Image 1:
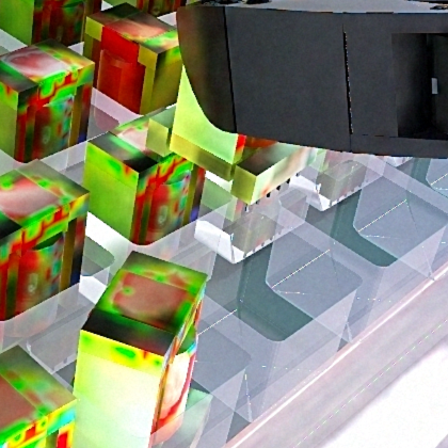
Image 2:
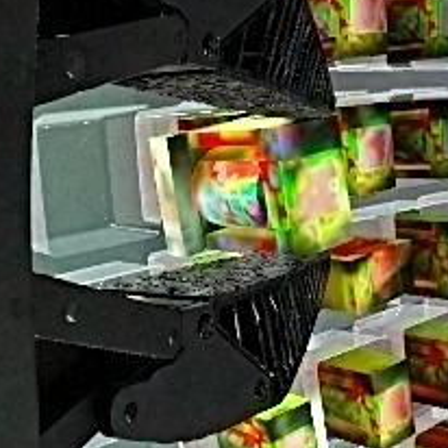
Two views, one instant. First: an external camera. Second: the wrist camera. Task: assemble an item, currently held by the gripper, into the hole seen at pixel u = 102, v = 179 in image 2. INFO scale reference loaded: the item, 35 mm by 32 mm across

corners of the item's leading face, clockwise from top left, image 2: (148, 148), (235, 128), (248, 213), (163, 240)
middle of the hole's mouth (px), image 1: (266, 272)
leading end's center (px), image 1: (228, 168)
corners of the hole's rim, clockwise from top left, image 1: (162, 263), (257, 210), (366, 281), (276, 345)
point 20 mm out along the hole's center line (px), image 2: (133, 179)
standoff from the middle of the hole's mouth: 20.7 mm
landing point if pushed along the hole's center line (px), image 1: (216, 228)

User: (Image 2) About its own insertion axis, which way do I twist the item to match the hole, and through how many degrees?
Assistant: Clockwise, through 5 degrees.

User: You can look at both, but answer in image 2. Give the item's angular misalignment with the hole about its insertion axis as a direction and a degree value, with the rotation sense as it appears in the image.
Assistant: anticlockwise 5 deg
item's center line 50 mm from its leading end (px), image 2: (311, 185)
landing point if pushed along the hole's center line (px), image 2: (164, 182)

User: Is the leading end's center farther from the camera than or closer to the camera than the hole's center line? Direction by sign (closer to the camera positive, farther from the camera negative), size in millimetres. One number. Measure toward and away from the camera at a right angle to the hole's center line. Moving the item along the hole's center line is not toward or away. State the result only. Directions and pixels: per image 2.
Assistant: -22.1

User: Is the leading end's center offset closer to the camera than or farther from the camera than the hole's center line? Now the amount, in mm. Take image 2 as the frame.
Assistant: farther, 22.1 mm
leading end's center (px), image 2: (200, 182)
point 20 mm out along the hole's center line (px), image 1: (280, 214)

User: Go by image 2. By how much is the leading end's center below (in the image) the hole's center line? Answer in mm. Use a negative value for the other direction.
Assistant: 0.7

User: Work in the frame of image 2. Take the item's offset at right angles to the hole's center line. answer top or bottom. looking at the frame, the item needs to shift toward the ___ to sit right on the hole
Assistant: top
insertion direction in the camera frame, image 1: [-0.18, 0.83, 0.53]
